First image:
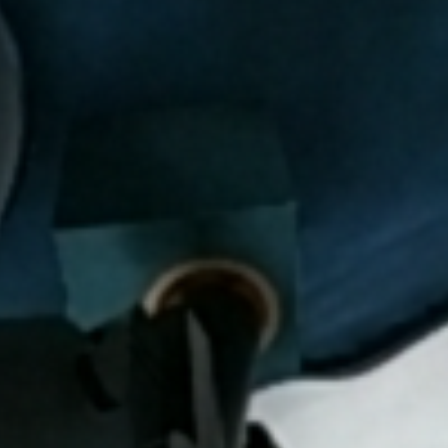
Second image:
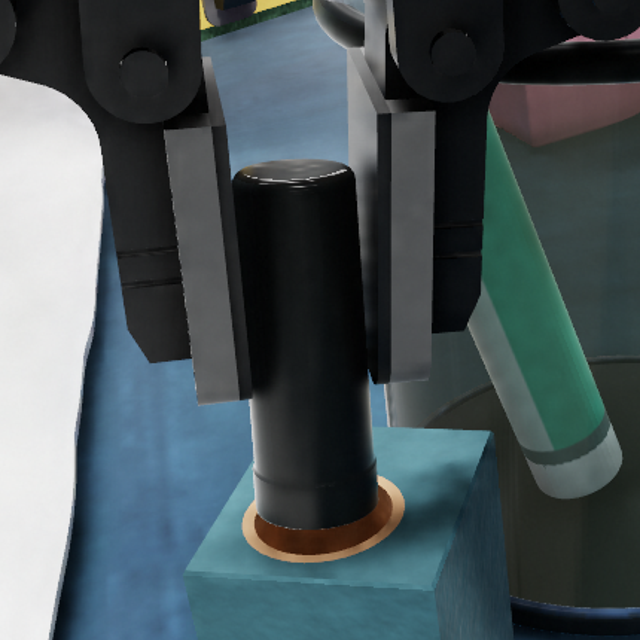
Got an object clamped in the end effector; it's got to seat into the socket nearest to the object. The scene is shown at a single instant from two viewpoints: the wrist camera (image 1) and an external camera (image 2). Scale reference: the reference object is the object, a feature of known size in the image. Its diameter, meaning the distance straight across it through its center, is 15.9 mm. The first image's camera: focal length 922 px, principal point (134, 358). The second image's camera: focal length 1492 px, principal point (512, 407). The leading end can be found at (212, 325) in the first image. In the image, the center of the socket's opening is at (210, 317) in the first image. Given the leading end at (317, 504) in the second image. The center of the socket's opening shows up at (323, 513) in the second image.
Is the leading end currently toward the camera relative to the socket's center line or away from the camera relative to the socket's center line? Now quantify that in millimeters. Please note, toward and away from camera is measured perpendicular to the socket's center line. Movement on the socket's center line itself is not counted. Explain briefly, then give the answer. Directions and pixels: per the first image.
The first image: leading end at (212, 325), socket at (210, 317)
The second image: leading end at (317, 504), socket at (323, 513)
Let g be the gap along the axis, d the offset away from the first image's camera, and s the offset to the right in the first image
s ≈ 0.1 mm
In the first image it looks 1.3 mm out along the axis: 0.56 g + 0.83 d = 1.3
In the second image it looks 1.3 mm out along the axis: 0.83 g + 0.21 d - 0.51 s = 1.3
Solving: g = 1.5 mm, d = 0.6 mm
Answer: Away, 0.6 mm
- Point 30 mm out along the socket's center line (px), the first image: (222, 444)
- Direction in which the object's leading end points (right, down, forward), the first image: [0.19, -0.58, 0.79]
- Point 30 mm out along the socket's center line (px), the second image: (289, 310)
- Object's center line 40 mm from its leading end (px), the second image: (295, 205)
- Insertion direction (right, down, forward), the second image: [0.08, 0.86, 0.51]
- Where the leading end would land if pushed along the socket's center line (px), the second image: (319, 514)
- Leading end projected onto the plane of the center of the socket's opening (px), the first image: (211, 320)
